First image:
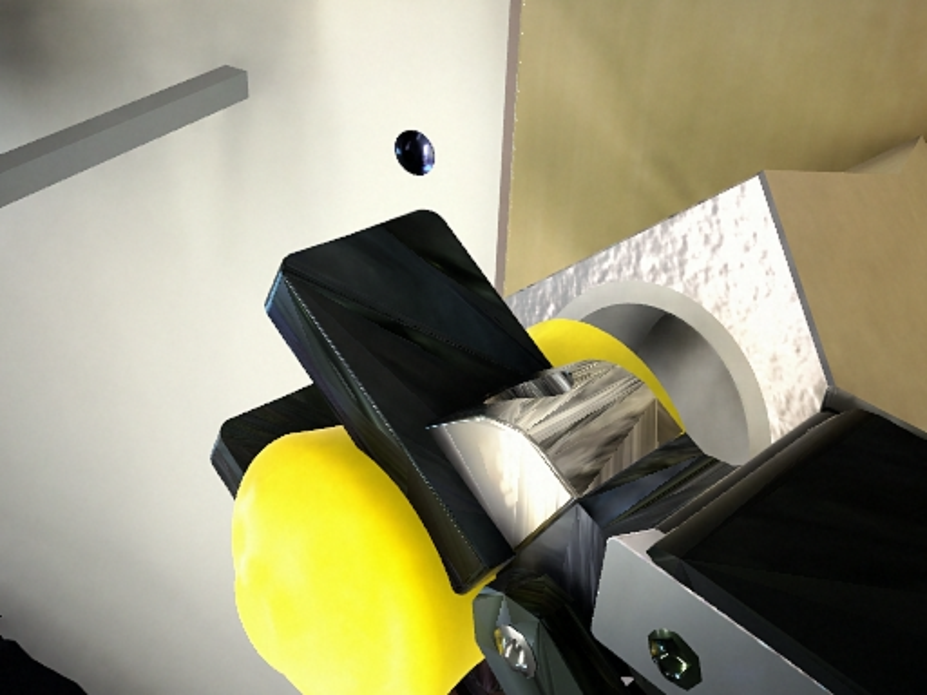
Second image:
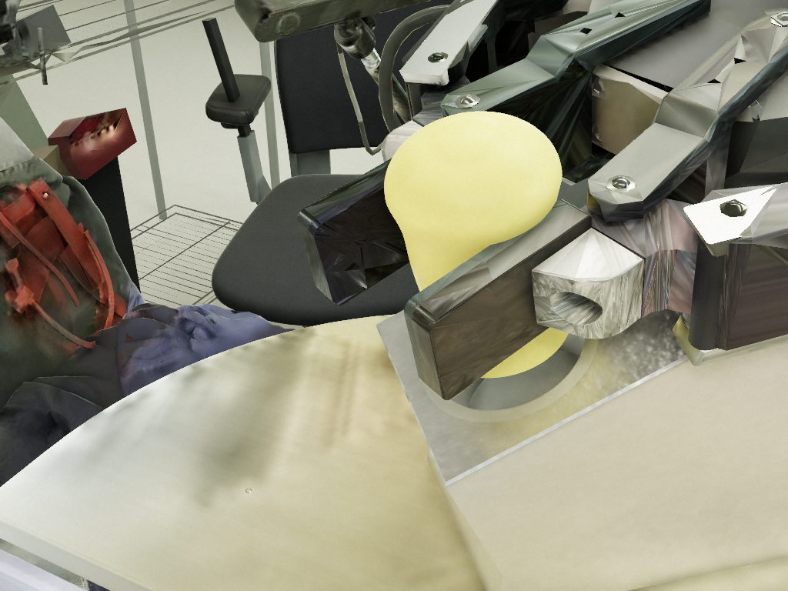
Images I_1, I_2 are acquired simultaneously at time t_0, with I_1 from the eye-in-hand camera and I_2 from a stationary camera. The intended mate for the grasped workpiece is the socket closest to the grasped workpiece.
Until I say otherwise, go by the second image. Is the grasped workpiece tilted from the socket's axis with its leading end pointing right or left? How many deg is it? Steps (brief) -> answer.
Leading end at (492, 317)
30 mm back along its center line: (477, 214)
If it were straight, that would be at (443, 214)
The difference has a component of 30.0 px right
At about 5.17 px/mm, that's 30.0 / 5.17 = 5.8 mm
Its rear end leans asin(5.8 / 30) = 11° that way, so its leading end points left
Answer: left, 11 degrees
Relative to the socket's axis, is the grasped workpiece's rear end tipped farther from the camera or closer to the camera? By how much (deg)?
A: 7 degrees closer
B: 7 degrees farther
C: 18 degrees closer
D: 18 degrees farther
A
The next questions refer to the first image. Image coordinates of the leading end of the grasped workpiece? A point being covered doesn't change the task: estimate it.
(591, 443)
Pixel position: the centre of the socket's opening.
(634, 432)
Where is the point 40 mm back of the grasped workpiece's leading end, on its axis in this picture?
(334, 583)
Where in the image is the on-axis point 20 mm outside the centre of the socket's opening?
(532, 458)
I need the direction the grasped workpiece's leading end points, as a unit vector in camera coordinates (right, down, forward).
[0.76, -0.31, 0.57]
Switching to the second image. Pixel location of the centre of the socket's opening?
(506, 347)
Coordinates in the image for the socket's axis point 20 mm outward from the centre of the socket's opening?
(477, 284)
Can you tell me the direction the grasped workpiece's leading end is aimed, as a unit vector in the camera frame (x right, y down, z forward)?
[0.18, 0.68, 0.71]
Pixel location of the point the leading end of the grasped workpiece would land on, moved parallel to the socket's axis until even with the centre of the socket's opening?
(506, 345)
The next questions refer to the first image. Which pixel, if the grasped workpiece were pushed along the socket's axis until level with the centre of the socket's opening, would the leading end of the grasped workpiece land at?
(637, 432)
